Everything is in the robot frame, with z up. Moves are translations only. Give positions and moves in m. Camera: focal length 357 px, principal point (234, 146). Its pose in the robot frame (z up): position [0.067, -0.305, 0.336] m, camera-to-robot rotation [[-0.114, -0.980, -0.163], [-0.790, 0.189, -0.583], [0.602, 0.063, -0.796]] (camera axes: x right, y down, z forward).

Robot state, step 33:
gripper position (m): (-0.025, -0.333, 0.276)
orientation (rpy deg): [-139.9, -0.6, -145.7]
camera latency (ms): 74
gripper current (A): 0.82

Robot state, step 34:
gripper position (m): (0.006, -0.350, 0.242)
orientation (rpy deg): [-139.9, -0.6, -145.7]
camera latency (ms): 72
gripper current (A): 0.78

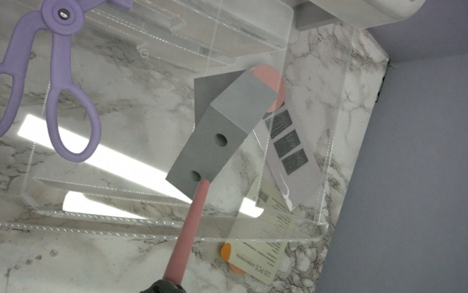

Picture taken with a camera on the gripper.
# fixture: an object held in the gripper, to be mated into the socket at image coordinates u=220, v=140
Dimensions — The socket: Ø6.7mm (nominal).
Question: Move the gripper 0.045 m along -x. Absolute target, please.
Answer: (-0.039, -0.350, 0.242)
